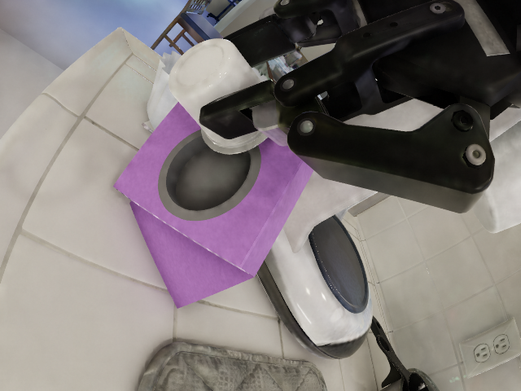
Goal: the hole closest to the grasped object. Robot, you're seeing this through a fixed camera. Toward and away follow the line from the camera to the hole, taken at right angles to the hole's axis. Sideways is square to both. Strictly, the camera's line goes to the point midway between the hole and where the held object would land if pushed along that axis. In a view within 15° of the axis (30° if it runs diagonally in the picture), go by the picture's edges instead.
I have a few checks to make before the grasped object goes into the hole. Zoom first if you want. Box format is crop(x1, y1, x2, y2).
crop(130, 0, 400, 270)
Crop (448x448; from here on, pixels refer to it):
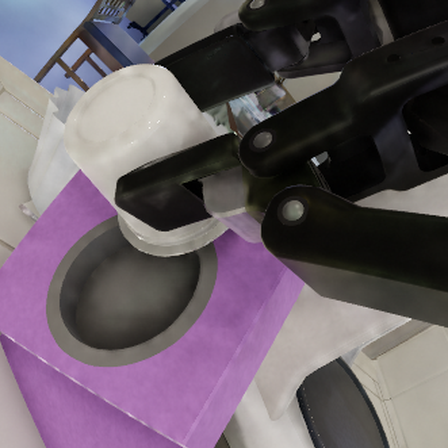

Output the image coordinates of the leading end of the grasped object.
[182, 191]

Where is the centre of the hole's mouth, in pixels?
[125, 279]

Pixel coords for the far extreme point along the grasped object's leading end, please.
[153, 152]

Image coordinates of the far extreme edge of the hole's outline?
[104, 232]

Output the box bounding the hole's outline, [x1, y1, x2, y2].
[59, 219, 200, 349]

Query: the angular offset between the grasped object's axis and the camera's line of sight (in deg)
42.4°

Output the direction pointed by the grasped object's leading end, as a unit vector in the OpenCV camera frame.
[0.35, 0.29, 0.89]

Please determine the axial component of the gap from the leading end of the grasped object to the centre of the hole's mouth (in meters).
0.006 m

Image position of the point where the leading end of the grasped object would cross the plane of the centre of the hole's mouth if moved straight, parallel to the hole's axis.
[187, 202]

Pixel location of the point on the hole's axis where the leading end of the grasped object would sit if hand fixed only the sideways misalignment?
[118, 269]

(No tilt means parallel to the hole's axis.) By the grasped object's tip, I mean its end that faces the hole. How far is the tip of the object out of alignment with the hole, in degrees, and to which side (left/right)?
10.1 degrees, right

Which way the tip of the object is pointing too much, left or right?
It points too much to the right.

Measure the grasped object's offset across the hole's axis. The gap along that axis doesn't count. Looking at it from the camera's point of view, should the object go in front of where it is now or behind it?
front

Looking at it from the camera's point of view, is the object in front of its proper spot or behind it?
behind

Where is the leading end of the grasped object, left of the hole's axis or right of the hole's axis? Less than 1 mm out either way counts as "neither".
Right

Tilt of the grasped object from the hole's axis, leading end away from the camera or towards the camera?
Away

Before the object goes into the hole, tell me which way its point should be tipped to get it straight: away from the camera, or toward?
Toward

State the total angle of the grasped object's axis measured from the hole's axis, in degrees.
11.3°
